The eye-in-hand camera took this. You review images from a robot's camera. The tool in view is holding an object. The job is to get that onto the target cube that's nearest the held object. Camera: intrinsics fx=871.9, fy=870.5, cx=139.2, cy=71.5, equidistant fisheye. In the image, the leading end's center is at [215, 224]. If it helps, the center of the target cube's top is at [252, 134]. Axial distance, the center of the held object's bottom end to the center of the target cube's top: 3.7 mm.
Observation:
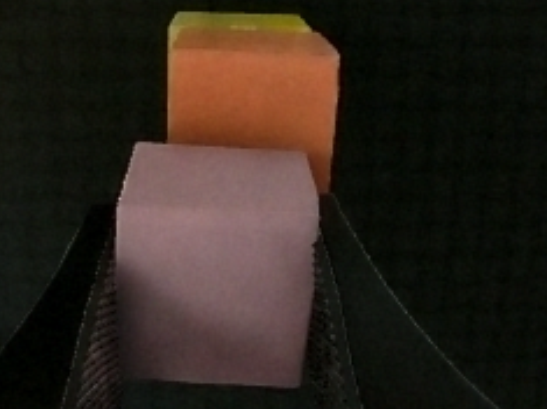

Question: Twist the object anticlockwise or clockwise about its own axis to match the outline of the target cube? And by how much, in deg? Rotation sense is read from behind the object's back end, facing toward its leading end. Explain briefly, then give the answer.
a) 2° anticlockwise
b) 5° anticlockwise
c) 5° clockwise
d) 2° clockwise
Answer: Across its leading end, its midline runs from [132, 218] to [297, 228]
Matched to the target cube, that would run from [132, 221] to [298, 226]
So it's rolled about 2° clockwise
Answer: a

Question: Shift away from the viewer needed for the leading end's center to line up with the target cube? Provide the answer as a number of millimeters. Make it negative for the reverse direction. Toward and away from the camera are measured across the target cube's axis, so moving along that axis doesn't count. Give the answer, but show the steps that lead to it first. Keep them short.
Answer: Leading end at [215, 224], target cube at [252, 134]
Gap along the axis ≈ 3.7 mm
Pushed straight on, it lands at [215, 218]
Its miss has a component of 83.1 px away from the viewer
Scale that way ≈ 4.64 px/mm
Offset = 83.1 / 4.64 = 17.9 mm
Answer: -17.9

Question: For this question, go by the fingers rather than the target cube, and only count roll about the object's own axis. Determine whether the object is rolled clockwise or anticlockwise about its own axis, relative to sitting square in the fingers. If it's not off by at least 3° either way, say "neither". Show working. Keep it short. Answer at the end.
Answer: Across its leading end, its midline runs from [132, 218] to [297, 228]
Square in the fingers, that would run from [132, 226] to [298, 220]
So it's rolled about 6° clockwise
Answer: clockwise

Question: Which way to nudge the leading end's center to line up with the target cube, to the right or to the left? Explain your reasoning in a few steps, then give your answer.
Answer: Leading end at [215, 224], target cube at [252, 134]
Gap along the axis ≈ 3.7 mm
Pushed straight on, it lands at [215, 218]
Its miss has a component of 37.4 px to the left
Scale that way ≈ 4.85 px/mm
Offset = 37.4 / 4.85 = 7.7 mm
Answer: right

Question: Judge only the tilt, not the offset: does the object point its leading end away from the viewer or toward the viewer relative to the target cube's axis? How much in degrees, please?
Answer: 4° toward
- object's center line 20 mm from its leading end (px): [214, 267]
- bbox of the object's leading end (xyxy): [129, 140, 306, 300]
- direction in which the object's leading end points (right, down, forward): [0.09, -0.23, 0.97]
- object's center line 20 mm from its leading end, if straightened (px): [212, 260]
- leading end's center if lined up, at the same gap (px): [252, 139]
